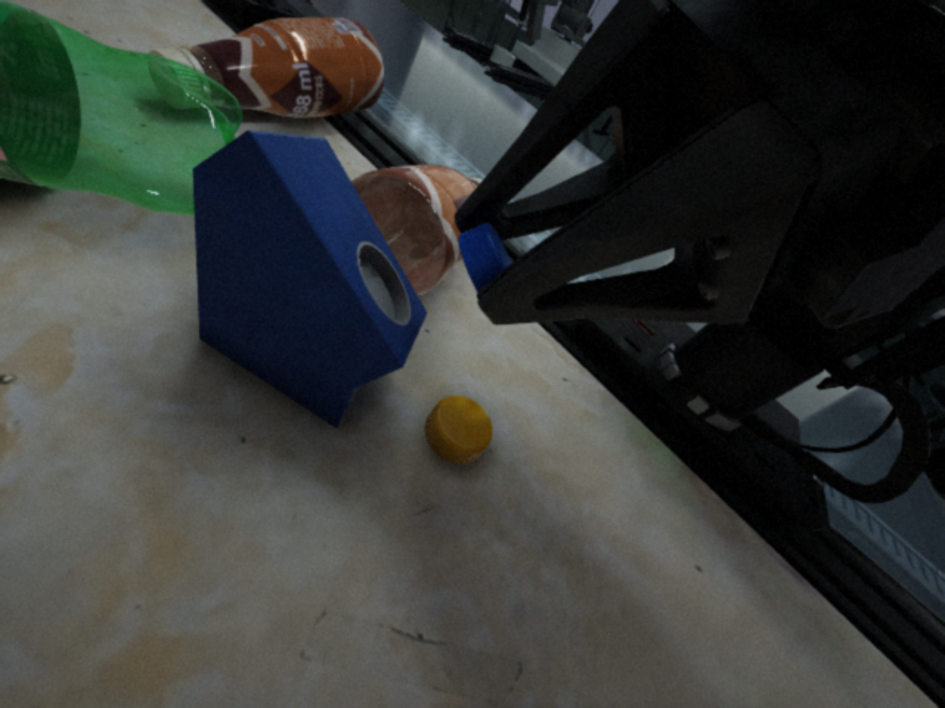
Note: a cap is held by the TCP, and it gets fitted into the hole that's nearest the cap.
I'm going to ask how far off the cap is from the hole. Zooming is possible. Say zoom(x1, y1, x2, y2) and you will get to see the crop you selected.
zoom(350, 200, 580, 430)
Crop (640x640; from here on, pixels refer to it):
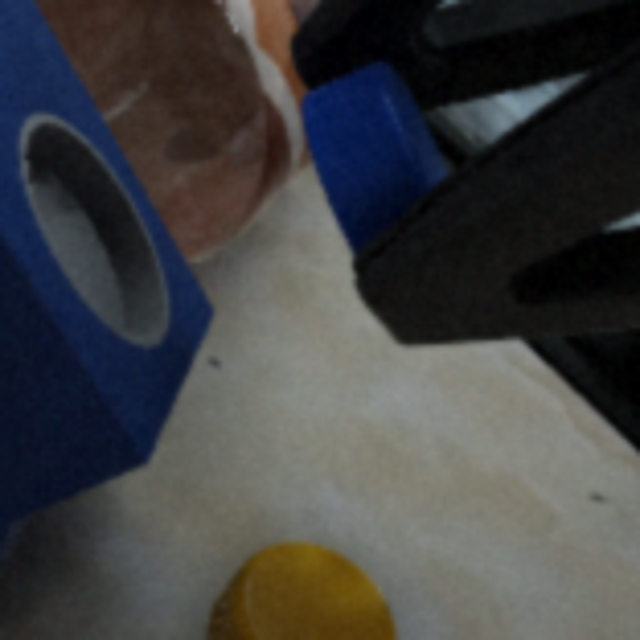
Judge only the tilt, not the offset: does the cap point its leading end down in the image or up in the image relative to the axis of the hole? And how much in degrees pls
Up, 1 degree
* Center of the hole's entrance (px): [100, 231]
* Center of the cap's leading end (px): [354, 204]
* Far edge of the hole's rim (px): [137, 217]
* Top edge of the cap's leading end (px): [305, 93]
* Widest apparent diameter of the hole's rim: 240 px
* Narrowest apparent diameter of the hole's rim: 86 px
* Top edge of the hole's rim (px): [44, 123]
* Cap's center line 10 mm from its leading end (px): [426, 171]
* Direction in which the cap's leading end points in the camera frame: [-0.90, 0.35, 0.27]
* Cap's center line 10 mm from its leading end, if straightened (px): [425, 170]
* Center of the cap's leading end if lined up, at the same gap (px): [314, 123]
